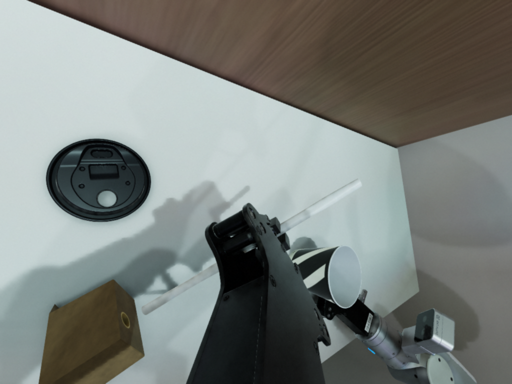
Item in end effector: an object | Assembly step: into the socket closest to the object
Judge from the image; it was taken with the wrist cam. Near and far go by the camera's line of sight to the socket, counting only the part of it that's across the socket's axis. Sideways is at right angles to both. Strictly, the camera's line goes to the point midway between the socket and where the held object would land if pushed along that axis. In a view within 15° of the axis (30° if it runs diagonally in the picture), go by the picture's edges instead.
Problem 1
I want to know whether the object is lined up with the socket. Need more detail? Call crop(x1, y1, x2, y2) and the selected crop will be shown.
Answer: crop(100, 250, 200, 350)
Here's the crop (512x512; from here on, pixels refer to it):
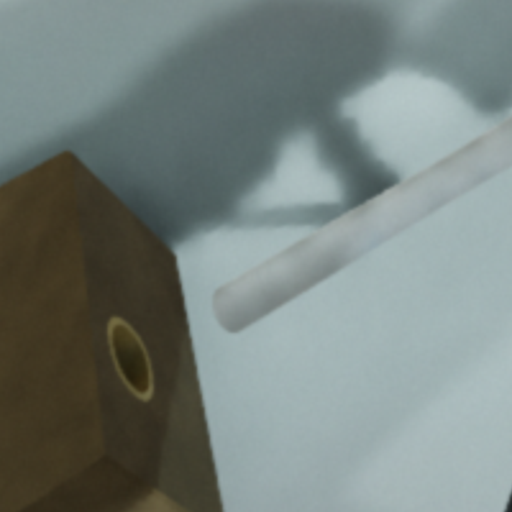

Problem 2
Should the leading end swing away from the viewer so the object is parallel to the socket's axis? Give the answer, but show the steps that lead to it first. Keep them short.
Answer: If it were straight, the object would be seen about 76° from end-on
It's seen about 53° from end-on
Its rear end leans 76 - 53 = 23° toward the viewer, so its leading end points away from the viewer
Answer: no

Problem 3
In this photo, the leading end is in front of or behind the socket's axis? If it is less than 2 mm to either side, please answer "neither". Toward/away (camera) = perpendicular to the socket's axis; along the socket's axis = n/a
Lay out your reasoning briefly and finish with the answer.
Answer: Leading end at [230, 309], socket at [131, 357]
Gap along the axis ≈ 14.9 mm
Pushed straight in, it lands at [133, 368]
Its miss has a component of 2.1 px toward the viewer
Scale that way ≈ 2.42 px/mm
Offset = 2.1 / 2.42 = 0.9 mm
Answer: neither

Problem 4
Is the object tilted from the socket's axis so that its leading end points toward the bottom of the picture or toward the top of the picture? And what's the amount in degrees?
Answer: up, 1°
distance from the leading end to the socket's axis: 1.9 mm
